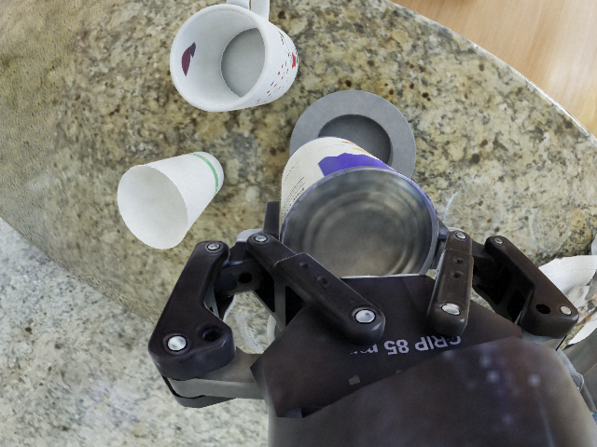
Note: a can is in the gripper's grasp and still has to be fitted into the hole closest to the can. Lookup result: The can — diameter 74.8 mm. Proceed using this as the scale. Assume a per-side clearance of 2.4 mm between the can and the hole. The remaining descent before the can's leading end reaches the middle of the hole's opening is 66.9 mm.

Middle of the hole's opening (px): [352, 154]
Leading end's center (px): [329, 183]
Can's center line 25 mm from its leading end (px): [333, 192]
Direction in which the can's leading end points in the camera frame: [-0.04, -0.39, 0.92]
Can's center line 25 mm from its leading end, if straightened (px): [325, 194]
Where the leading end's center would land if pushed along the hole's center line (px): [335, 162]
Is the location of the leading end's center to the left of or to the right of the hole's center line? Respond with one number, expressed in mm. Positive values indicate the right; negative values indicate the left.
-17
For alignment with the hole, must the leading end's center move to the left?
No
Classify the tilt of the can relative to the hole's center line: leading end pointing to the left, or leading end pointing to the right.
Left
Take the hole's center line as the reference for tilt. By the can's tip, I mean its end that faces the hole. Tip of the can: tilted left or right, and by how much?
Left by 13°
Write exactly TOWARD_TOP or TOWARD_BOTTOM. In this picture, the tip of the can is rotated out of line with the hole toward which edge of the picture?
TOWARD_BOTTOM
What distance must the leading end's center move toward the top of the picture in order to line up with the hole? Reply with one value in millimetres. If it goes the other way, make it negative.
10
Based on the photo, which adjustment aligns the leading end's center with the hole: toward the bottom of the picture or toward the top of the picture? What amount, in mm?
10 mm up
